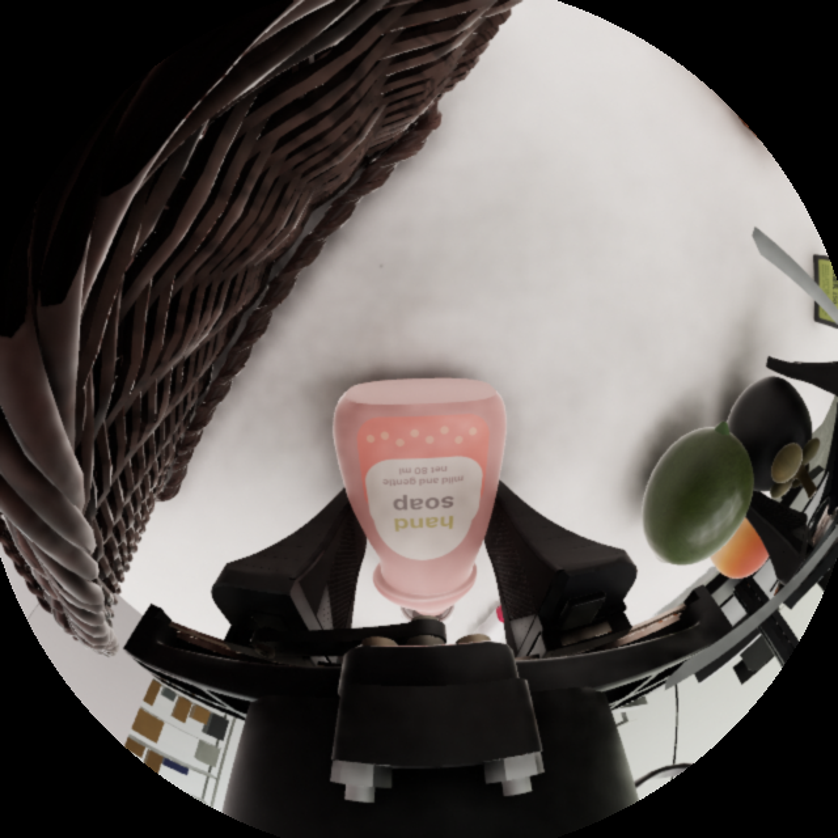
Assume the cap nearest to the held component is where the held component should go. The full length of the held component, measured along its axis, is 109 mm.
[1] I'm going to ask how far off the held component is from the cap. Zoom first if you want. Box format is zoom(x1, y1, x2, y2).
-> zoom(340, 490, 510, 660)
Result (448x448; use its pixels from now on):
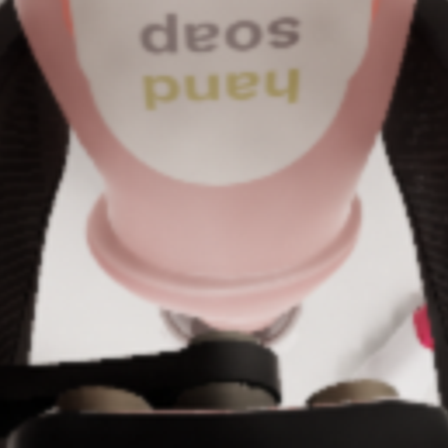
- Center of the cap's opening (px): (230, 296)
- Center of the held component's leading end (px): (239, 292)
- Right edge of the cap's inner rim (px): (293, 295)
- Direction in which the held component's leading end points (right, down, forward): [0.02, 0.92, 0.38]
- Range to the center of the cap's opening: 16.6 cm
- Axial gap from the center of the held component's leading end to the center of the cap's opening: 3.4 mm
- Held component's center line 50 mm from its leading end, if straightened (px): (240, 111)
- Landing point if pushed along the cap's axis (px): (238, 301)
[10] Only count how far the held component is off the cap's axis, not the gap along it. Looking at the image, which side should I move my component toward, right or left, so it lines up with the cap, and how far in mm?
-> Left, 1.6 mm
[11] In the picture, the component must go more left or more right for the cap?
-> More left
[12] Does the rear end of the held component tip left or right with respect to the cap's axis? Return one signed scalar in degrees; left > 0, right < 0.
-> 0
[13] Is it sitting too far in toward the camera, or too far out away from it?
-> Too far in toward the camera
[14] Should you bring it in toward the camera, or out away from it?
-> Out away from it
